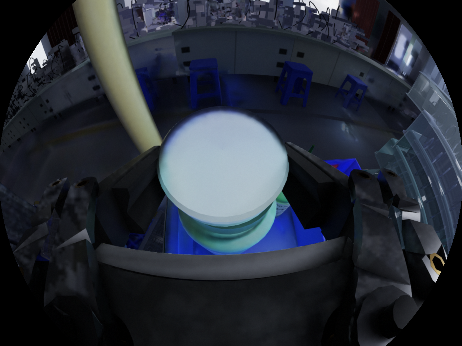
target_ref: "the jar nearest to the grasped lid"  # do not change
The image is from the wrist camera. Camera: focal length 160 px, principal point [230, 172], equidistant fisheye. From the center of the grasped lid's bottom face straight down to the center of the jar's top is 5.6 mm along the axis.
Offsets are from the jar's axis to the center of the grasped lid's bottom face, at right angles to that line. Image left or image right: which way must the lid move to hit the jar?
Image right
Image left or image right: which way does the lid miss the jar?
Image left
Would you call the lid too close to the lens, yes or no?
No
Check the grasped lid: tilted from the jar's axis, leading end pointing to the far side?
Yes
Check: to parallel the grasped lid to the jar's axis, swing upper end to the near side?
No
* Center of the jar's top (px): [227, 178]
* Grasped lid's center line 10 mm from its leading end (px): [222, 160]
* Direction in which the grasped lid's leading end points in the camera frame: [-0.03, 0.42, 0.91]
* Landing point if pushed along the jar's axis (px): [223, 173]
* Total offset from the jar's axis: 0.0046 m
